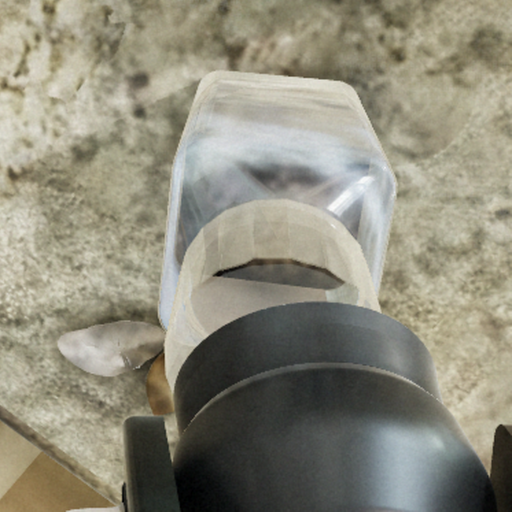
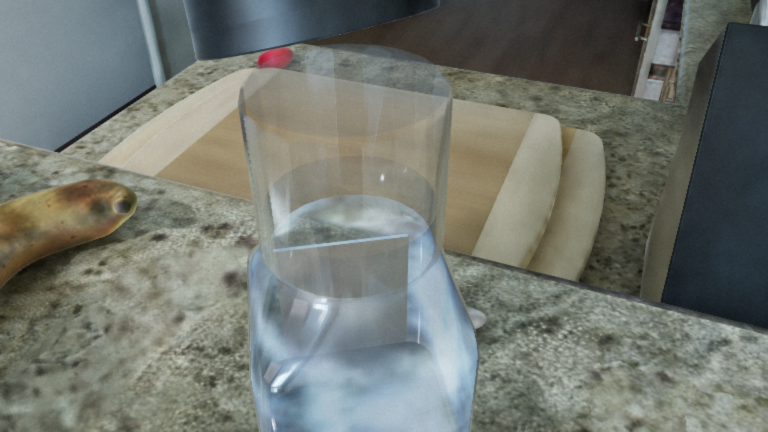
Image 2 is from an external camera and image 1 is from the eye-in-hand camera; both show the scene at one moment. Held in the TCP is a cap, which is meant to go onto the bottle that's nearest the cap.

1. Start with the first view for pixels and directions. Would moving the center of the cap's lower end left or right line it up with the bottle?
left

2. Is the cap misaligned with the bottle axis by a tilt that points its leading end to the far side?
no

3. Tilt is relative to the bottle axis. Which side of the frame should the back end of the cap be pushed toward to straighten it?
Left
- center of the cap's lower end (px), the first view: [302, 394]
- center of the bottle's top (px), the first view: [274, 364]
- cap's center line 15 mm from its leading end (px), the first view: [314, 459]
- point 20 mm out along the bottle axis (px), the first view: [276, 415]
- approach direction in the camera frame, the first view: [0.18, -0.33, 0.93]
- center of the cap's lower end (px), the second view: [318, 32]
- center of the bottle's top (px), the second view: [345, 84]
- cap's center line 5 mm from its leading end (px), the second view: [312, 5]
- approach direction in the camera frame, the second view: [0.00, 0.80, 0.60]
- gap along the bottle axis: 11.7 mm
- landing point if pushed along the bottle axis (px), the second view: [322, 87]
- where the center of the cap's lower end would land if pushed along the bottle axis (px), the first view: [300, 365]
